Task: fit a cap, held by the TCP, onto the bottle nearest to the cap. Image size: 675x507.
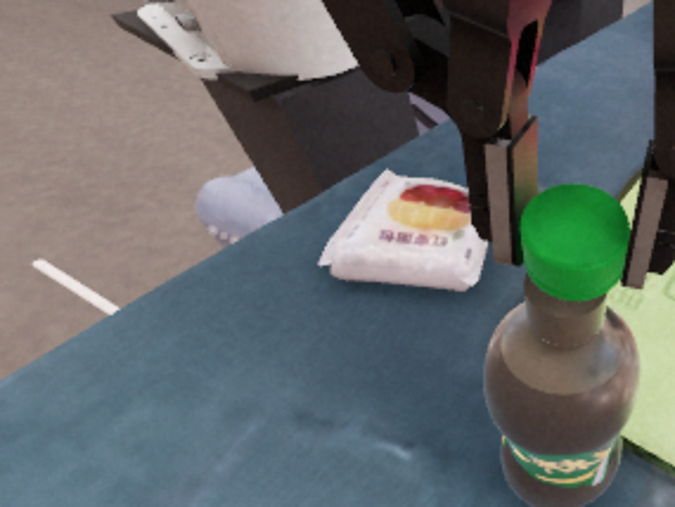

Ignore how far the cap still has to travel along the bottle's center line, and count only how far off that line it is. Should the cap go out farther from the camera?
No
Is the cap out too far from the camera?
Yes
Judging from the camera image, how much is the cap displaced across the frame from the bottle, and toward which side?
3 mm toward the right
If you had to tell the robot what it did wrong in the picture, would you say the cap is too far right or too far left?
I'd say it's too far right.
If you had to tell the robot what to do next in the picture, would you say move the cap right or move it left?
I'd say move it left.
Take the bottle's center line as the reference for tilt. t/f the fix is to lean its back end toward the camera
false
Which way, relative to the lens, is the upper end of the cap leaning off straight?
Toward the lens
